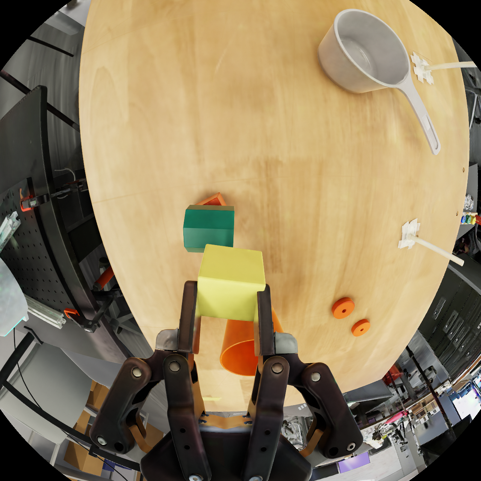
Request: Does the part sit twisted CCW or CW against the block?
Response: It sits twisted 5° CW.
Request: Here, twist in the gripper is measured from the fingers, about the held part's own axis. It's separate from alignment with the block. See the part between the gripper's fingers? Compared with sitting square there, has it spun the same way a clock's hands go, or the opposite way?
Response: It has spun the same way as a clock's hands, by 7°.
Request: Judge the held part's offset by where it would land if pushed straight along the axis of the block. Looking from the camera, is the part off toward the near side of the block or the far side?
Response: Far side
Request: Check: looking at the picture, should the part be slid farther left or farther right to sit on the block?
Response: Farther left
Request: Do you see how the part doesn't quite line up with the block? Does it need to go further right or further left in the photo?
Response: It needs to go further left.
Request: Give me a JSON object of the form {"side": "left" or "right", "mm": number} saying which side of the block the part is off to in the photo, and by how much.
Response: {"side": "right", "mm": 18}
